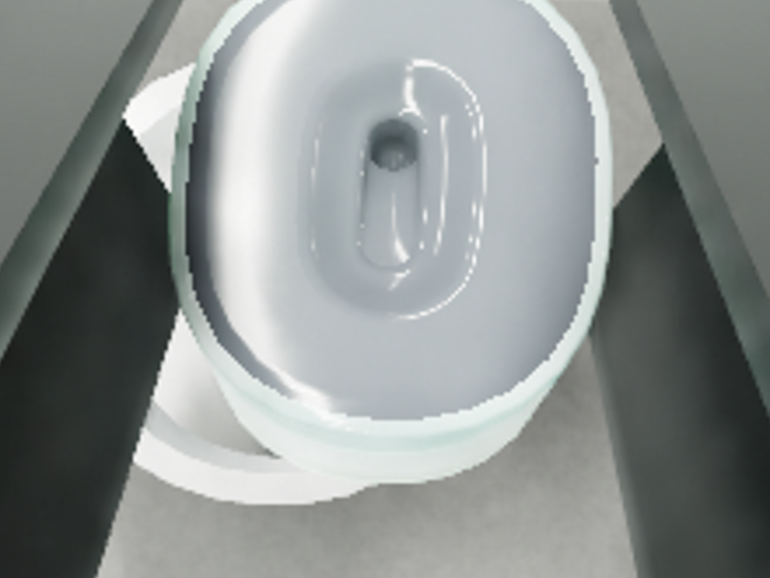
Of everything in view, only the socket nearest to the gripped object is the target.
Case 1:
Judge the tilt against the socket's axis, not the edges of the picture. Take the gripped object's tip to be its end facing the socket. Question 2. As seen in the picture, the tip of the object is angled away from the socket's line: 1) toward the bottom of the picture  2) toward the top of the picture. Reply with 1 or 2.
1
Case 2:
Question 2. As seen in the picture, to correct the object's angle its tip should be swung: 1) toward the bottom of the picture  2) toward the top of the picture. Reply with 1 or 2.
2
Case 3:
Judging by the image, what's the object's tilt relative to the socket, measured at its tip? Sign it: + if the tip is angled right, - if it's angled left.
-2°
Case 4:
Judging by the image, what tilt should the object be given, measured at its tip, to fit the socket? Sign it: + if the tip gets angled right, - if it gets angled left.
2°
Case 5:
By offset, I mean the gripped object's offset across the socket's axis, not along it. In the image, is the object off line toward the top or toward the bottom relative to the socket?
Toward the bottom
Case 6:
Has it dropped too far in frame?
Yes
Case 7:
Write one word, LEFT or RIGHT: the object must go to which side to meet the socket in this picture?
LEFT
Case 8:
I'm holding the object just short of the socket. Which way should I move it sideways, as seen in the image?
Left.
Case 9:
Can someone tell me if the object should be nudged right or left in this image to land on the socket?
It should be nudged left.
